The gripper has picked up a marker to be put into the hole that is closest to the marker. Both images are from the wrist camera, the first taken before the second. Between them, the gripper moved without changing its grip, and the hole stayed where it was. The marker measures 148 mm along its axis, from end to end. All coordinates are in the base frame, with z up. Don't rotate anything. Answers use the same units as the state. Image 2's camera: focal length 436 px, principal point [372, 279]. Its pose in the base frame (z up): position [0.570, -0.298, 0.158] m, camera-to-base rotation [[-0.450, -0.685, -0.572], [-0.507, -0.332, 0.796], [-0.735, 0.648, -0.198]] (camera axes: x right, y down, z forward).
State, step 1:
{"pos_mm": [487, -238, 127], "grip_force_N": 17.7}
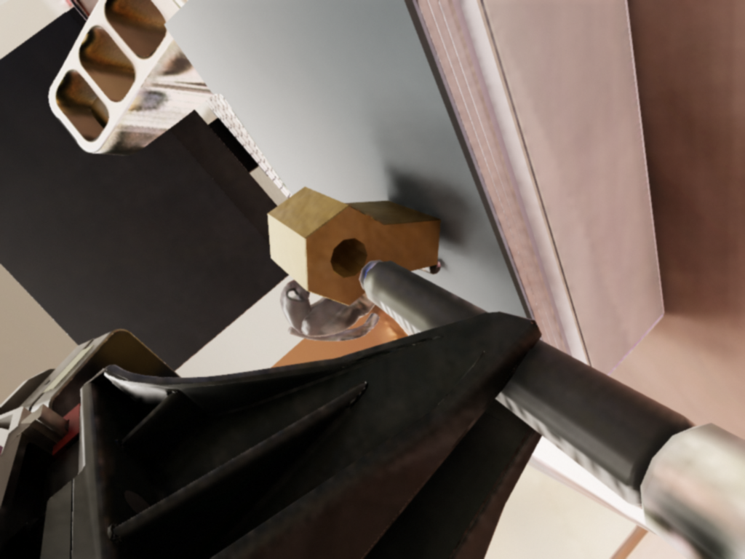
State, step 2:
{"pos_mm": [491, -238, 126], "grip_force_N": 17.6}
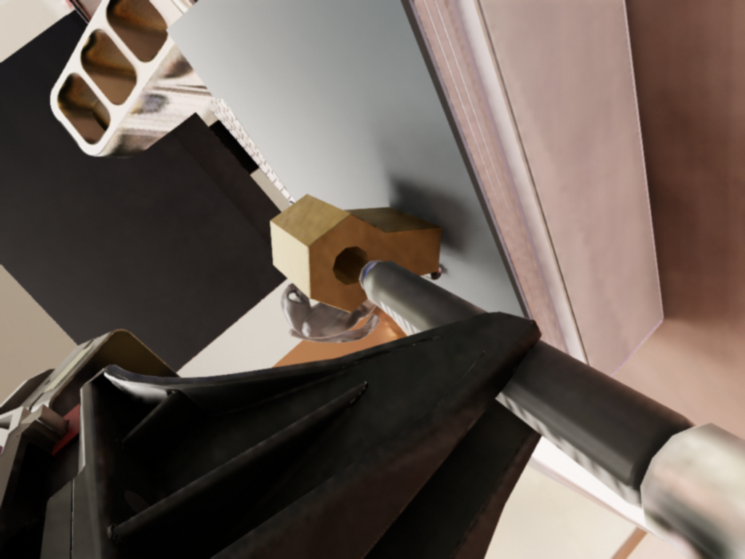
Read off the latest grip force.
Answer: 17.6 N
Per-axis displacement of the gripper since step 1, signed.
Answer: [4, 0, -1]
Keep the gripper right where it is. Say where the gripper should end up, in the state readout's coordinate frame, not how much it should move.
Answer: [491, -238, 126]
